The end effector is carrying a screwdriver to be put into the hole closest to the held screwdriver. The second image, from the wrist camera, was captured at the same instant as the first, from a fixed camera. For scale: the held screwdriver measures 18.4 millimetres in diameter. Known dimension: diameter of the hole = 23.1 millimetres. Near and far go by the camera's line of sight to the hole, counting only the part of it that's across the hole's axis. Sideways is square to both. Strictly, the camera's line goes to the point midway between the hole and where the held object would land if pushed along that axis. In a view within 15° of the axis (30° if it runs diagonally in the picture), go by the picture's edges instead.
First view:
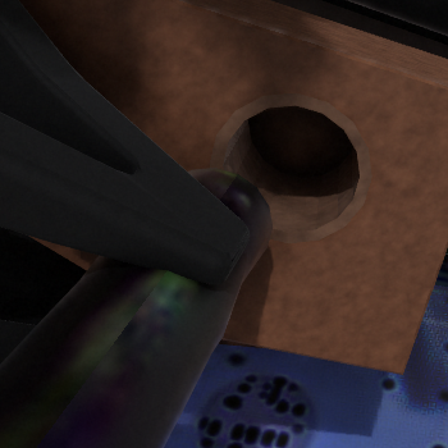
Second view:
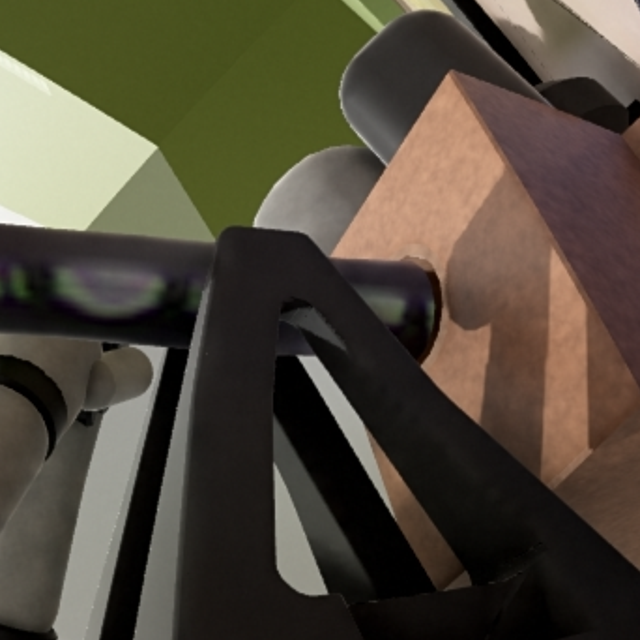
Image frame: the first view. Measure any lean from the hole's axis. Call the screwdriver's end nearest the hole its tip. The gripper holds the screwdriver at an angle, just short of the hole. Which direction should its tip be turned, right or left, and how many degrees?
Left, 3 degrees
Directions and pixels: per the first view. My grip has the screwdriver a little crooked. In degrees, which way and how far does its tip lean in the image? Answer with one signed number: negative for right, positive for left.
-3°
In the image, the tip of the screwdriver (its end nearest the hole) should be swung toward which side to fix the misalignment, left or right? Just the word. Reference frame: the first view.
left
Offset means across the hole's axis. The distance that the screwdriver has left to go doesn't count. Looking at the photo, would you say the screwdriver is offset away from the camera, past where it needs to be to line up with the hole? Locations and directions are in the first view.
Yes
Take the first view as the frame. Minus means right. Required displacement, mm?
-9 mm
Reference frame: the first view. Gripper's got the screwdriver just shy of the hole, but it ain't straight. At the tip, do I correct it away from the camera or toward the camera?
Toward
